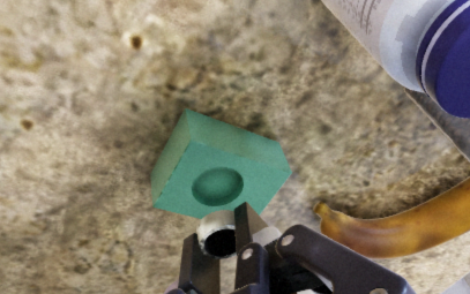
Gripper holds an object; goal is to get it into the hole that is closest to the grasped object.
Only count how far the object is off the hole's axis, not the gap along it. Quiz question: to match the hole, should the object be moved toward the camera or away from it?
Away from it
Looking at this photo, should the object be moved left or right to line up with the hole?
It should be moved right.
